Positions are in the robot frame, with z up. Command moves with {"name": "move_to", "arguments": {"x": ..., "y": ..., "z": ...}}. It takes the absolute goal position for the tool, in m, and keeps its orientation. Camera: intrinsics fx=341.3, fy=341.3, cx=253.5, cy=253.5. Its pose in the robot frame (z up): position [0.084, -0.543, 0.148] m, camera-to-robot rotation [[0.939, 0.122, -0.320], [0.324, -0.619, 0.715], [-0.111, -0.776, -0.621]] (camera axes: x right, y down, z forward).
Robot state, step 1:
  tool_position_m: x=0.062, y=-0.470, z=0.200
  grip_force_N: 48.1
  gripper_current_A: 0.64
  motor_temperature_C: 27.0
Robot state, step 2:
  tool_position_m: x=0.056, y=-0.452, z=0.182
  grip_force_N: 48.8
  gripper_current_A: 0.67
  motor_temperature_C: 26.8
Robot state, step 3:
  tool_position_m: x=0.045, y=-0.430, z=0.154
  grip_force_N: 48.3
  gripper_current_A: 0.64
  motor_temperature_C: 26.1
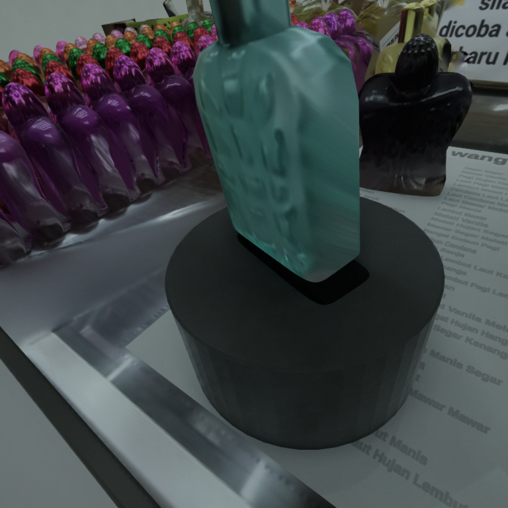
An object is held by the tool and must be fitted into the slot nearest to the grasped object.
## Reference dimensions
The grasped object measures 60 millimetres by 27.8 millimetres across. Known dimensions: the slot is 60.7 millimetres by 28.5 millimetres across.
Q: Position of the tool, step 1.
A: x=0.062, y=-0.470, z=0.200

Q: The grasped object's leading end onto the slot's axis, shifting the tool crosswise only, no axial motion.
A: {"name": "move_to", "arguments": {"x": 0.049, "y": -0.435, "z": 0.154}}

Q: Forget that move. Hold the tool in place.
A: {"name": "move_to", "arguments": {"x": 0.045, "y": -0.430, "z": 0.154}}
